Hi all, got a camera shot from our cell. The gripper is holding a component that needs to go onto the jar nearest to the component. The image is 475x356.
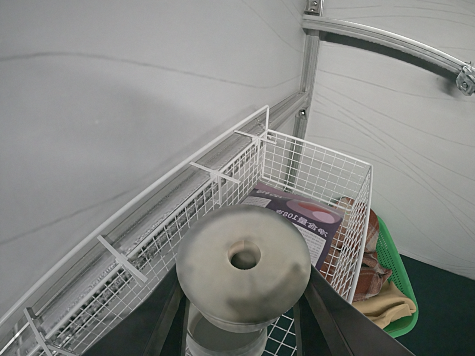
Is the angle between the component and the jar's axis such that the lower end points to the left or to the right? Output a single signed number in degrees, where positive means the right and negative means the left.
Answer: 1
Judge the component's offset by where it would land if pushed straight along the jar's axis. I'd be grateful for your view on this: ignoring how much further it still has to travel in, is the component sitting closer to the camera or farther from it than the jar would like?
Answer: farther
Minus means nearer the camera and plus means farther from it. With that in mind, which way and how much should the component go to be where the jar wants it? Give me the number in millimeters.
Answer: -10 mm
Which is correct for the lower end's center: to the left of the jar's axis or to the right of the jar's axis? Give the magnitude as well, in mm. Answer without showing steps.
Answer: right, 9 mm
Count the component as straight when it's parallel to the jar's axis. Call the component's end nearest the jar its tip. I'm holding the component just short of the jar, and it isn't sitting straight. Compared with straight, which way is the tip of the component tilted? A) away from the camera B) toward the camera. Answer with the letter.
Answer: A
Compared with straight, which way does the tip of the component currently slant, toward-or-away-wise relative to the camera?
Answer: Away from the camera
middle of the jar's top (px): (224, 311)
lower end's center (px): (242, 284)
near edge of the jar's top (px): (223, 353)
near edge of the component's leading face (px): (243, 332)
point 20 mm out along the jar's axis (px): (222, 298)
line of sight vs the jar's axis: 17°
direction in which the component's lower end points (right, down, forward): [0.00, 0.71, 0.70]
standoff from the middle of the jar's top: 13 mm
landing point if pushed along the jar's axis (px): (241, 293)
